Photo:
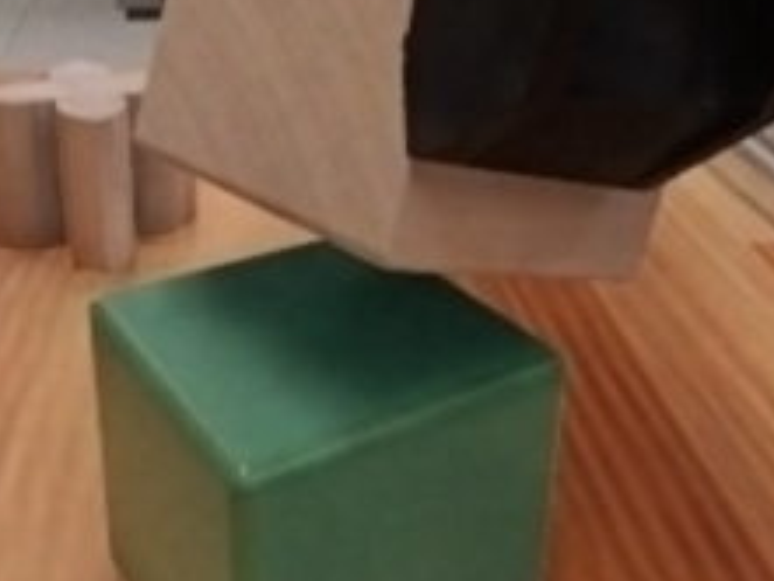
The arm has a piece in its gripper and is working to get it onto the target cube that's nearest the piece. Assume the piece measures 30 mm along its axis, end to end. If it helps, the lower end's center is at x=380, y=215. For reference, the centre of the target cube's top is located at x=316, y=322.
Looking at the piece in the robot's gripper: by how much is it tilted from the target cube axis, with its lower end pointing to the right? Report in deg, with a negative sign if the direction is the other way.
-14

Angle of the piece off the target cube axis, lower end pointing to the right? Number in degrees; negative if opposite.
-14

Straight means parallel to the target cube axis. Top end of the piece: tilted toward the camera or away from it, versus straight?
Away

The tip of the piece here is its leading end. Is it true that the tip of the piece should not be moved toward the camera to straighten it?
Yes

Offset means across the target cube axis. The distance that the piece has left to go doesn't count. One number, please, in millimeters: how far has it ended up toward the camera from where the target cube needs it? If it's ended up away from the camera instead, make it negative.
-1.5 mm

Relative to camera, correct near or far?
Near

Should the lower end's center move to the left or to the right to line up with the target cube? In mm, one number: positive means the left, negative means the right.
4.9

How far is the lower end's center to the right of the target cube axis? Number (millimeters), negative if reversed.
4.9

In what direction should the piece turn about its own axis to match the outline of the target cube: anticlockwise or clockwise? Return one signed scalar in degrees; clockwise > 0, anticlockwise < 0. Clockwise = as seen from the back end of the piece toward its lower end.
8
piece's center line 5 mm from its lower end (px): x=396, y=154
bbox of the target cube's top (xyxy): [81, 221, 576, 481]
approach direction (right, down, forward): [-0.01, 0.93, 0.36]
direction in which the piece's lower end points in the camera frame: [-0.25, 0.96, 0.12]
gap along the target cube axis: 8.8 mm
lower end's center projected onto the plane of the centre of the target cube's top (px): x=377, y=313
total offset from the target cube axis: 5.2 mm
